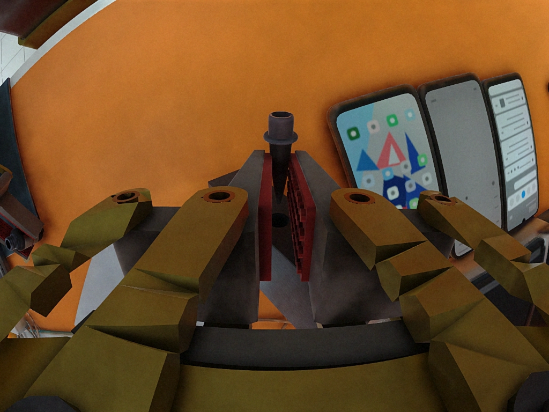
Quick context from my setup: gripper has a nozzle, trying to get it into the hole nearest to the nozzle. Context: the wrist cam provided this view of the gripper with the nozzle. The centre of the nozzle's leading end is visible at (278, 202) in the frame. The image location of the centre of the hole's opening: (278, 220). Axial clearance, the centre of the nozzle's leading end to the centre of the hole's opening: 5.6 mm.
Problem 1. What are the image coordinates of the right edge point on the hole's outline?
(289, 220)
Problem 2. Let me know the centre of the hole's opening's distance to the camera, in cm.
11.7 cm
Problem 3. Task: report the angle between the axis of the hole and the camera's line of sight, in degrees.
47.6
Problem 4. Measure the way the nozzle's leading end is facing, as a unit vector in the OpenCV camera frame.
[-0.01, 0.79, 0.62]
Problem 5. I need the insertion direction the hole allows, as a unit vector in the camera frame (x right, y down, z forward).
[-0.01, 0.77, 0.63]
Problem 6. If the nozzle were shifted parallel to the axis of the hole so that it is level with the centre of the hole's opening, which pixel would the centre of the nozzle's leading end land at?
(278, 212)
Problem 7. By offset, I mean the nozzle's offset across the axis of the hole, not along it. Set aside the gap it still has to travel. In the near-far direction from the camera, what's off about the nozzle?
It's too far from the camera.
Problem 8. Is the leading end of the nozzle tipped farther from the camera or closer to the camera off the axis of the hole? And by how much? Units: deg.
1.1° closer
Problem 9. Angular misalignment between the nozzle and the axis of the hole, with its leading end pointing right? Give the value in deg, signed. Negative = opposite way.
-0.1
